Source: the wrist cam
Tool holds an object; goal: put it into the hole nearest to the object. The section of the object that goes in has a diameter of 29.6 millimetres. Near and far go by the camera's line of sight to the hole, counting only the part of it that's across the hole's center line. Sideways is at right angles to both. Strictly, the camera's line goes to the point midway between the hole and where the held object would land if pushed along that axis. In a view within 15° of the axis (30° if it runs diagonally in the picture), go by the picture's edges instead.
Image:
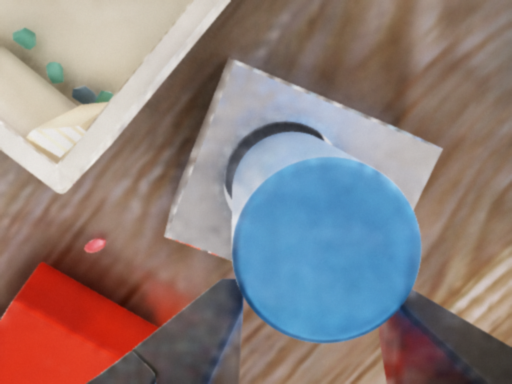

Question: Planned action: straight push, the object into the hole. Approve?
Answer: No. Swing the object's rear end 5° away from the viewer, pivoting on its leading end. Move the object 1 mm to the left and 2 mm toward the viewer. Then push it straight in.
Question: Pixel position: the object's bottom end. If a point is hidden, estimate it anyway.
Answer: (291, 190)
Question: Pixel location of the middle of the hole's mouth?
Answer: (284, 181)
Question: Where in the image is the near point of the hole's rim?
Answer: (255, 129)
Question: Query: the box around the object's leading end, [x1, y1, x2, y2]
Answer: [232, 131, 349, 247]
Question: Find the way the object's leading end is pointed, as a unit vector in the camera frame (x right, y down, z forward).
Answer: [-0.04, -0.16, 0.99]
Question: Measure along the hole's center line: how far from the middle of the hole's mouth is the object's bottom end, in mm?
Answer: Unclear from nearly end-on: about 0 to 4 mm. A side view would settle it.
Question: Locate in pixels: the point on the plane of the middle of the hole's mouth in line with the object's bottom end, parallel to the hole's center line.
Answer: (290, 188)
